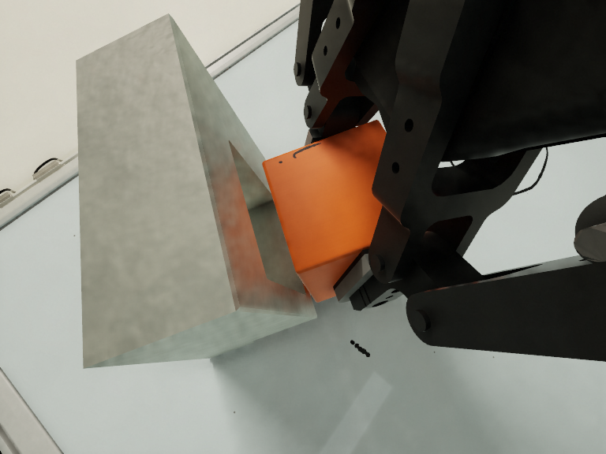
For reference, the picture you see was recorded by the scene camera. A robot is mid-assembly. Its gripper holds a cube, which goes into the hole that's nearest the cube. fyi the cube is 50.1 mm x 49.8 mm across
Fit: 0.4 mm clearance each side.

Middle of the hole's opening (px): [272, 226]
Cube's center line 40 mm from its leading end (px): [376, 207]
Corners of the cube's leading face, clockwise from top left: [260, 160], [287, 217], [316, 303], [295, 273]
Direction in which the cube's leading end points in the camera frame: [-0.94, 0.34, 0.02]
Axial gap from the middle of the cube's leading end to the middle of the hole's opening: 3 mm
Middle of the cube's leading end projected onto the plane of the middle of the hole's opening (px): [284, 240]
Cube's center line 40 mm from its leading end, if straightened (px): [377, 204]
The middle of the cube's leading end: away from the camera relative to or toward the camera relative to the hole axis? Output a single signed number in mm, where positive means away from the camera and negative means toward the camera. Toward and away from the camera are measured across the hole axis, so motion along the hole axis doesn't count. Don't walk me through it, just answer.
+14
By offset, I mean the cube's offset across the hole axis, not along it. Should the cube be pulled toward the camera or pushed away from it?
pulled
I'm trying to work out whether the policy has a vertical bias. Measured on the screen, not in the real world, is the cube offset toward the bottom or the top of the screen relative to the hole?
Bottom
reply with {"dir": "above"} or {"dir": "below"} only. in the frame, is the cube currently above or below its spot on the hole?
{"dir": "below"}
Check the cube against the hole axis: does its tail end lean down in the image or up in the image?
Down
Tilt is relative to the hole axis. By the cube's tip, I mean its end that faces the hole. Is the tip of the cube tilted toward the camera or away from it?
toward
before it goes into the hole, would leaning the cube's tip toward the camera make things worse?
yes
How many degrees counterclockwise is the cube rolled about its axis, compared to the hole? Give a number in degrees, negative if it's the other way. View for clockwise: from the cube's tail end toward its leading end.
-5.9
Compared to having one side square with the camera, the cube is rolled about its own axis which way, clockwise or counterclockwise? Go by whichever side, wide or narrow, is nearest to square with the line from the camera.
Clockwise
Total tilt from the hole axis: 5.2°
